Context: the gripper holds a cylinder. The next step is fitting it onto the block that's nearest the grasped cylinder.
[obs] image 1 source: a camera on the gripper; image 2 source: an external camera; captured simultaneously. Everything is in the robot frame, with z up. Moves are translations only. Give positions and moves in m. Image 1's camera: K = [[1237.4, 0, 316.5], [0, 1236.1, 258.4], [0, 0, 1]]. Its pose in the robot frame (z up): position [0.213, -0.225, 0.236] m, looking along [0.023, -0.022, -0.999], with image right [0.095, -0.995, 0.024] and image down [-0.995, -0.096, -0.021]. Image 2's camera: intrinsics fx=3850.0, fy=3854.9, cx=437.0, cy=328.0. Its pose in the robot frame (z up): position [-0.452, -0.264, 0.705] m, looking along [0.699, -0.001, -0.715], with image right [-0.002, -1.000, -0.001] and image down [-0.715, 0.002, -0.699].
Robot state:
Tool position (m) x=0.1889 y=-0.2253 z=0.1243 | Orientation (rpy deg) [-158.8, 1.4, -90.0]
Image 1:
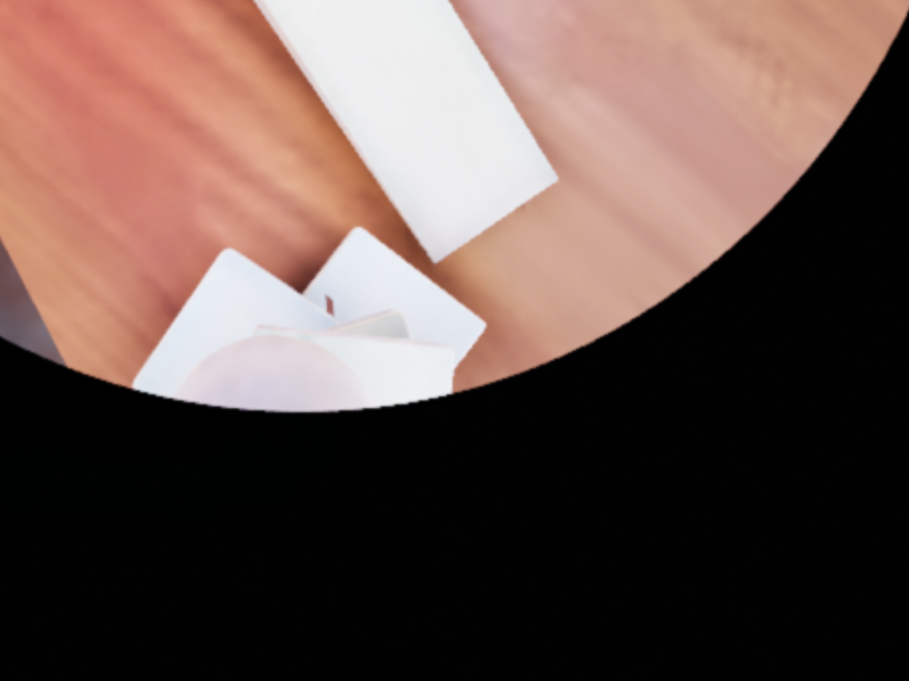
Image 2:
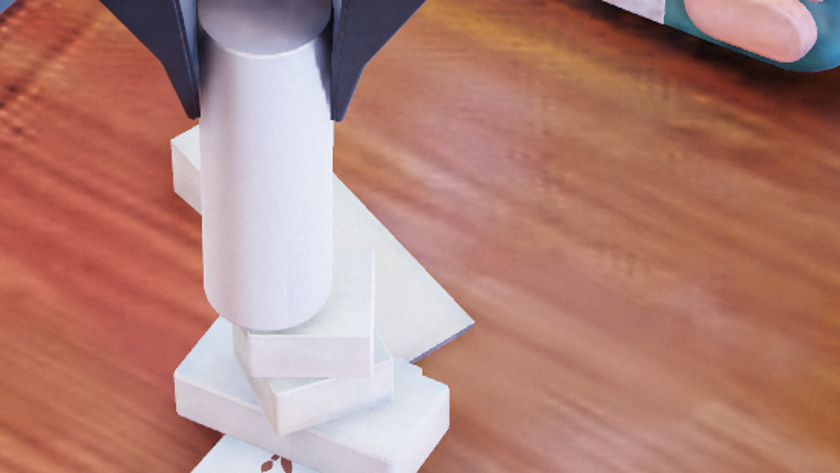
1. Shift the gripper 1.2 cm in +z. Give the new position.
x=0.1889 y=-0.2253 z=0.1363
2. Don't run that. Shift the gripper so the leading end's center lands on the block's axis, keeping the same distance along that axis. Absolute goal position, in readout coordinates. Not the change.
x=0.1896 y=-0.2355 z=0.1243
